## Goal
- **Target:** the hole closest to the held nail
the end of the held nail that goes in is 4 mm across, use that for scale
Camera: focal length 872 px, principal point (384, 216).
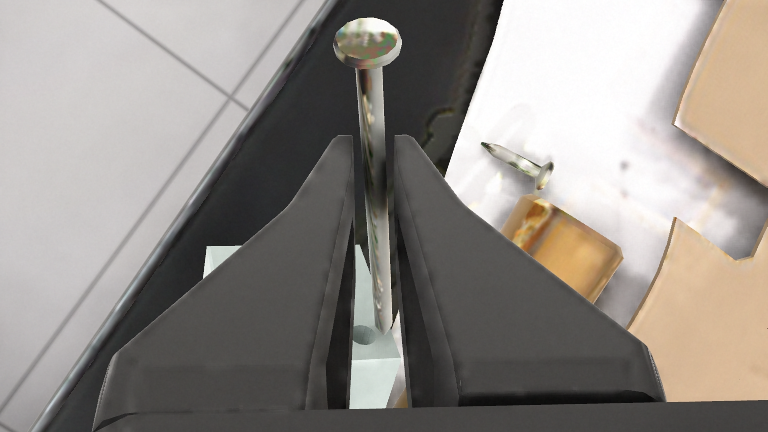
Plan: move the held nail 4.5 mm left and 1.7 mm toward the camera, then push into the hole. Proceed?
No. Swing the held nail's rear end 10° right and 19° away from the camera, pivoting on its leading end. Then make that move, and slide it straight in.

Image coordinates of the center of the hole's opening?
(362, 334)

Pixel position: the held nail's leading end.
(384, 333)

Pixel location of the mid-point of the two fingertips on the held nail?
(373, 162)

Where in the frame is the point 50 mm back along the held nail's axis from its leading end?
(376, 197)

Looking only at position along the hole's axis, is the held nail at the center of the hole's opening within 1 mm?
Yes

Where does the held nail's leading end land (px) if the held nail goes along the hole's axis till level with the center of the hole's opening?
(383, 335)

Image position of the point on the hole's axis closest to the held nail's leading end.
(363, 333)

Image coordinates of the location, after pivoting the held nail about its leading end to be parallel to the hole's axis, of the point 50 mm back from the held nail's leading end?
(438, 150)
